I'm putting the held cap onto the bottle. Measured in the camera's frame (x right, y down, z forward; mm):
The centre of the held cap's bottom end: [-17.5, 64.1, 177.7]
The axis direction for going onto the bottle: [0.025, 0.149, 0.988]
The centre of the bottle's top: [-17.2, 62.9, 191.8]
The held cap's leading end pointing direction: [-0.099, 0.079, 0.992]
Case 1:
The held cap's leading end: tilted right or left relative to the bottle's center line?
left

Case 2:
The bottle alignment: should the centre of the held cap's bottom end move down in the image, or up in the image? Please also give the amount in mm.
3.3 mm up

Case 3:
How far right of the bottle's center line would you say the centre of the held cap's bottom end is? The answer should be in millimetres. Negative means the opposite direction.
0.0

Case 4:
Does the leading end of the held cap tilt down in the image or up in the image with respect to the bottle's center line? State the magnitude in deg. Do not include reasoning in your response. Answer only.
4° up
